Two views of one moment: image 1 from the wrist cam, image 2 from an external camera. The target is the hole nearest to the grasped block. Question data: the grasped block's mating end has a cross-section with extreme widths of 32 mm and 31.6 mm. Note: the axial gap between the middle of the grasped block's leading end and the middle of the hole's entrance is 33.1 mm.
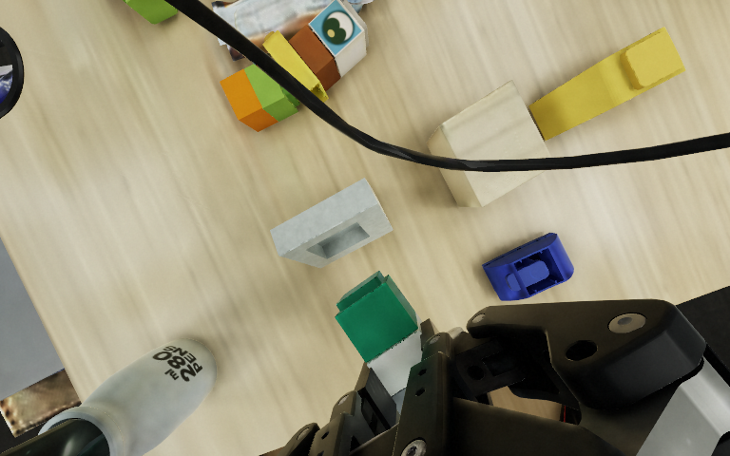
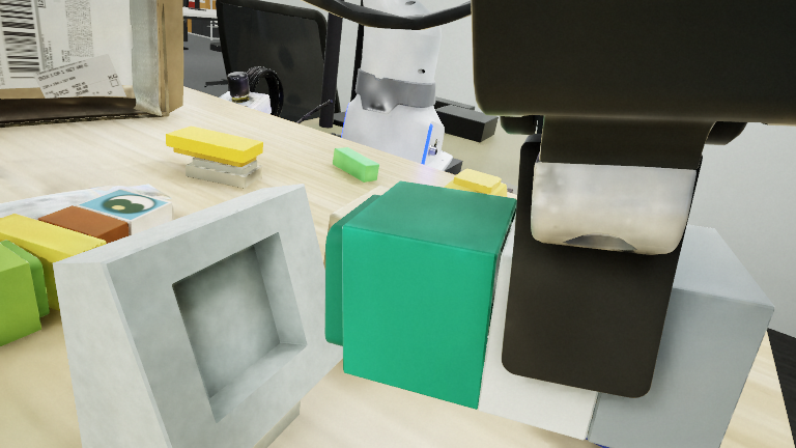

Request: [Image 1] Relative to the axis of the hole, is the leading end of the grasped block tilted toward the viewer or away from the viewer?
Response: toward
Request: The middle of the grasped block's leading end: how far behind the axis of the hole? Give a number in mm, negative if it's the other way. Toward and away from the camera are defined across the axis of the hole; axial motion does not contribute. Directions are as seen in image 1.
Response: -14.0
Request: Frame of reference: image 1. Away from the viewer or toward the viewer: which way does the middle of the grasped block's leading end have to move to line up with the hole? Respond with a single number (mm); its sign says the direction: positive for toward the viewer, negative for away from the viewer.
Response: -14.0
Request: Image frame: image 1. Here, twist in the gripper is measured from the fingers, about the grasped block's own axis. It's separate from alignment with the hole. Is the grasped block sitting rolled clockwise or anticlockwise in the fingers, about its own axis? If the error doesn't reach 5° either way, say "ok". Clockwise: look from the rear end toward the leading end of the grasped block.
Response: ok
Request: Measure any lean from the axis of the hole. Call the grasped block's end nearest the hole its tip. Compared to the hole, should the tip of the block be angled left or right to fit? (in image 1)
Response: Right.
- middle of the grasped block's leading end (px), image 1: [358, 286]
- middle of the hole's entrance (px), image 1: [340, 242]
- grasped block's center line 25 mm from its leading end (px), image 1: [384, 323]
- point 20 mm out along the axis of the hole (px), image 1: [352, 270]
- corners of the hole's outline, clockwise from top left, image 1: [304, 250], [356, 222], [370, 236], [327, 259]
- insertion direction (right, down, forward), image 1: [-0.41, -0.84, 0.35]
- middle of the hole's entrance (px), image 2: [250, 319]
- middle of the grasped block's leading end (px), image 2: [351, 264]
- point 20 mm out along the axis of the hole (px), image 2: [312, 323]
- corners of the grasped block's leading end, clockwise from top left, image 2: [324, 229], [376, 189], [372, 289], [323, 349]
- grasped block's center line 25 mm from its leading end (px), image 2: [463, 288]
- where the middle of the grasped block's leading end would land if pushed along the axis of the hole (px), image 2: [243, 265]
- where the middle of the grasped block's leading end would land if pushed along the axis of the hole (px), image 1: [336, 235]
